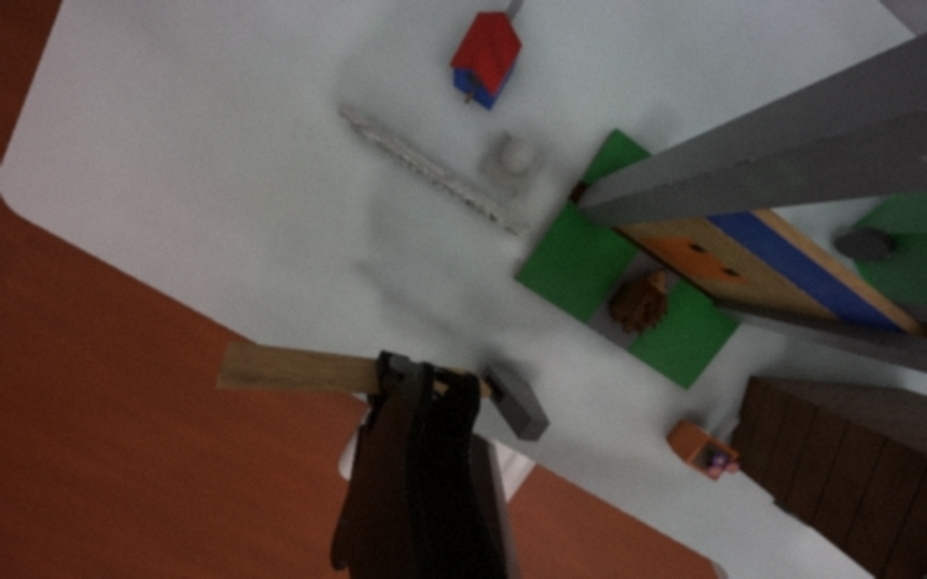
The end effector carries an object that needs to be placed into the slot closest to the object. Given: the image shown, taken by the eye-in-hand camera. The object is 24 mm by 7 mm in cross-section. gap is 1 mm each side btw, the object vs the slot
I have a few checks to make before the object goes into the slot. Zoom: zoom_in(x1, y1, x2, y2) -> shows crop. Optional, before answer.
zoom_in(420, 340, 570, 490)
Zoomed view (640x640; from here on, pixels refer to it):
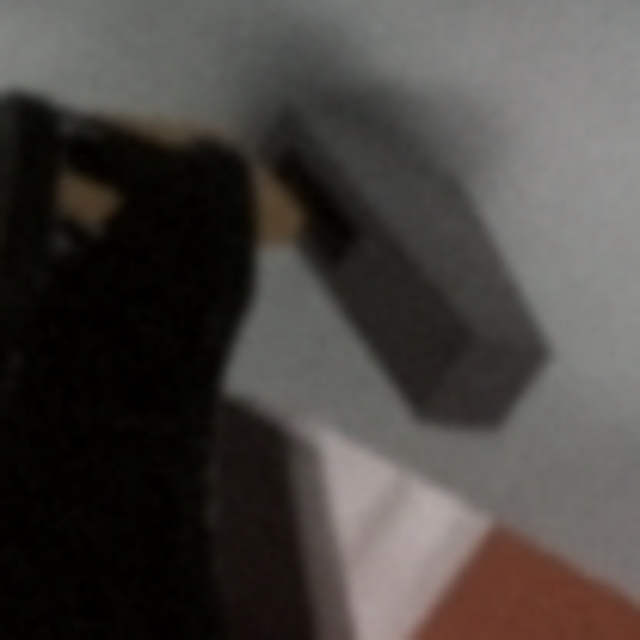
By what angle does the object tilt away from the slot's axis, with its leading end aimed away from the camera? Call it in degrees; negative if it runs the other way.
1
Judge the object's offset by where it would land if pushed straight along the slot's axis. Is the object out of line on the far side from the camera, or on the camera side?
On the camera side, 7.5 mm.
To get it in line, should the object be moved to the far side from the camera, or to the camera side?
To the far side from the camera, 7.5 mm.
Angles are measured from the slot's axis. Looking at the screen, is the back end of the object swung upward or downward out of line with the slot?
downward
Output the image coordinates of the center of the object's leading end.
(258, 185)
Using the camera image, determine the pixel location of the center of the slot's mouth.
(311, 203)
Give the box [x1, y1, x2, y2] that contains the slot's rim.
[265, 141, 361, 272]
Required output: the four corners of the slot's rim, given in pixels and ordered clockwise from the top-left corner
(290, 141), (361, 232), (334, 272), (265, 177)
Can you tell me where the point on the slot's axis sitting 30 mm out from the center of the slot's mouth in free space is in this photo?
(195, 173)
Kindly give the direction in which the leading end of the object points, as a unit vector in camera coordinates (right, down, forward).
[0.75, 0.27, 0.60]
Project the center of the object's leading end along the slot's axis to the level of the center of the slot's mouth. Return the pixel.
(340, 207)
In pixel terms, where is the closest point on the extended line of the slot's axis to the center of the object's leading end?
(229, 182)
